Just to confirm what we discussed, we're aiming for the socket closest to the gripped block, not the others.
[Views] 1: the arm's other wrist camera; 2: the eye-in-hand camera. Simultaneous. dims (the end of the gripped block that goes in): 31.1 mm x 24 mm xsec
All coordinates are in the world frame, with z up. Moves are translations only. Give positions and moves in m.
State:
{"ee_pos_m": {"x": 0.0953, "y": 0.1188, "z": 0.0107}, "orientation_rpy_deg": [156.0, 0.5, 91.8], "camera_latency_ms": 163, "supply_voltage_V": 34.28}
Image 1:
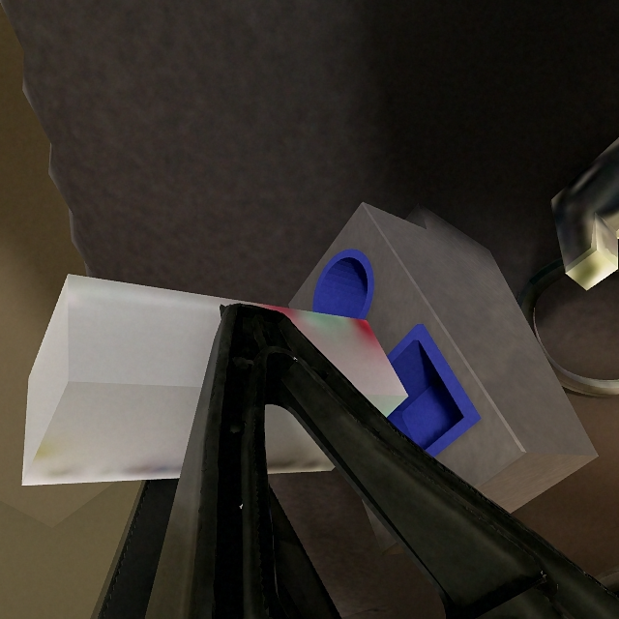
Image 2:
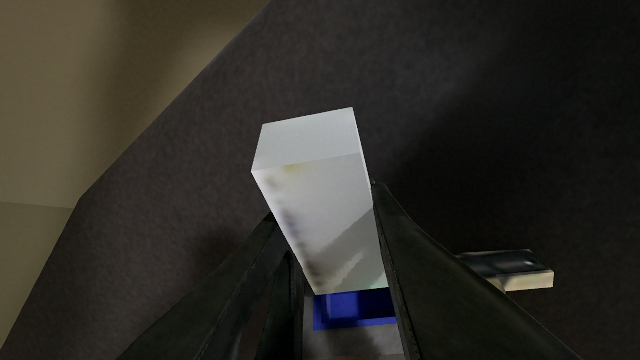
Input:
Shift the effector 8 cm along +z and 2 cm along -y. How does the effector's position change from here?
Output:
{"x": 0.0000, "y": -0.0200, "z": 0.0800}
